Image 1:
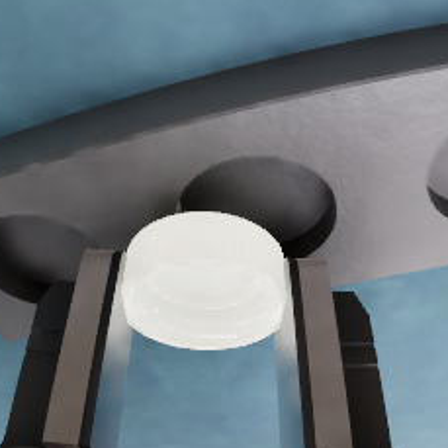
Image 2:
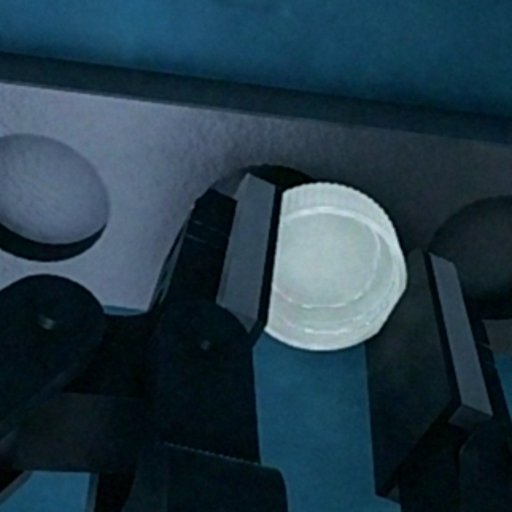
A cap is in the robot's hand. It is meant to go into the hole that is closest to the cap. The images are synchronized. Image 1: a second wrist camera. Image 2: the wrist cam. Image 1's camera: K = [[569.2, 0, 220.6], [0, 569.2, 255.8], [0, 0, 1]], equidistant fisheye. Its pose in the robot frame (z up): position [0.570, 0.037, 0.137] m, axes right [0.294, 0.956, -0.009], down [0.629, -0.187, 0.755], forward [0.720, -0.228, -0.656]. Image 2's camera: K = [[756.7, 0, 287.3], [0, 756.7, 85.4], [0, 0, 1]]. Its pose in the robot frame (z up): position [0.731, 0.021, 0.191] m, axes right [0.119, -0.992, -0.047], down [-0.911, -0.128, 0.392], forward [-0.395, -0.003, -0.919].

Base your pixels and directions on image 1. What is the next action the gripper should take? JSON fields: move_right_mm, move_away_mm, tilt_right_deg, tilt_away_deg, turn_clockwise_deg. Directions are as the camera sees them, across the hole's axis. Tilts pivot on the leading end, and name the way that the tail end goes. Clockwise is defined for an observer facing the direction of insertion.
{"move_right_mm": 9.6, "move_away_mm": -4.5, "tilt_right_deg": 1, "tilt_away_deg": -4, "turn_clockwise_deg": 0}
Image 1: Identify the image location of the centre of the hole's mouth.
(256, 218)
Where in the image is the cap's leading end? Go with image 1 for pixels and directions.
(205, 260)
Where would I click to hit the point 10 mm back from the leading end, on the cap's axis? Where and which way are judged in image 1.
(203, 306)
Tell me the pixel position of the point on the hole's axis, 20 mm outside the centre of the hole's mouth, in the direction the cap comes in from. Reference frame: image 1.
(260, 305)
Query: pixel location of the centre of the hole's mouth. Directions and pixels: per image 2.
(268, 230)
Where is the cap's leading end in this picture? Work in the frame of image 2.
(320, 248)
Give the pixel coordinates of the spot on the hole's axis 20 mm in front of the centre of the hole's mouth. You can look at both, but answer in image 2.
(260, 294)
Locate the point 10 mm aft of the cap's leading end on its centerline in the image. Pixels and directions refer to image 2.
(322, 278)
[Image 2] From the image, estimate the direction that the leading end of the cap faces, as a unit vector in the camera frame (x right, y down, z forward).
[0.01, -0.33, 0.94]
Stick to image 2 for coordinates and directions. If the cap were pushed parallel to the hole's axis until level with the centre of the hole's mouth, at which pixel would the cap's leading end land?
(321, 230)
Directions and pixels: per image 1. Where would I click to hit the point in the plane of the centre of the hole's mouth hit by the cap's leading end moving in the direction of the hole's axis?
(206, 235)
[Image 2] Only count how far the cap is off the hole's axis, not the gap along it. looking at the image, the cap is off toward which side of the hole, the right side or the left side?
the right side
